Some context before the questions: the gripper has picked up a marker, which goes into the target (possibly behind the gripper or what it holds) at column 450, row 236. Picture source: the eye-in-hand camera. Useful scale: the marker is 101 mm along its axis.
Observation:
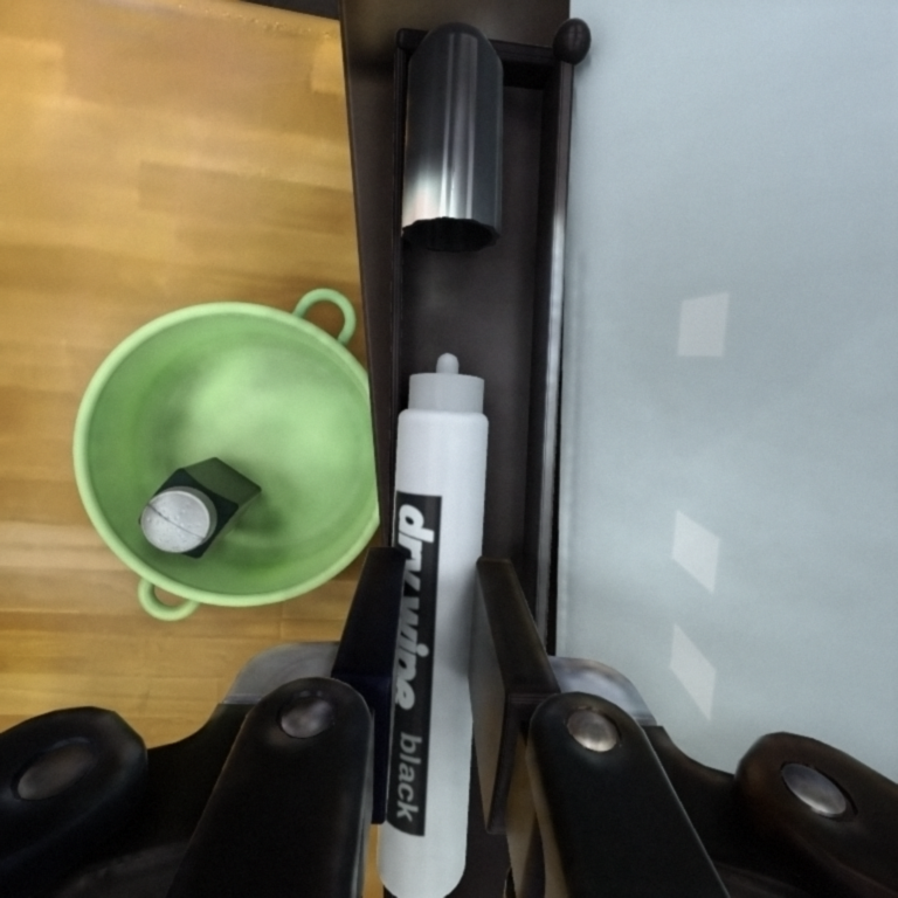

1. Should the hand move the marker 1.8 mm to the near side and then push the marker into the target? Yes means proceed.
No. Swing the marker's tail end 4.9° to the far side, pivoting on its leading end. Then make that move, and push it straight in.

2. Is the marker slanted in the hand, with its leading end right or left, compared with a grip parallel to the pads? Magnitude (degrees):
0.8° left
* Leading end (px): (448, 353)
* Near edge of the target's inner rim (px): (451, 219)
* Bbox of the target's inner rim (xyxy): [408, 219, 493, 250]
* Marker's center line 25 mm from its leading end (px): (441, 481)
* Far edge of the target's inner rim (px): (450, 250)
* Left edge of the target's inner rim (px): (407, 234)
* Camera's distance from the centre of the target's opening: 9.5 cm
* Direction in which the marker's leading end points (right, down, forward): [0.05, -1.00, -0.01]
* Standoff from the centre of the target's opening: 21.2 mm
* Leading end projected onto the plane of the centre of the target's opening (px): (451, 239)
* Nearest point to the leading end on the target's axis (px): (446, 352)
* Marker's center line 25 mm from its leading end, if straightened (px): (444, 480)
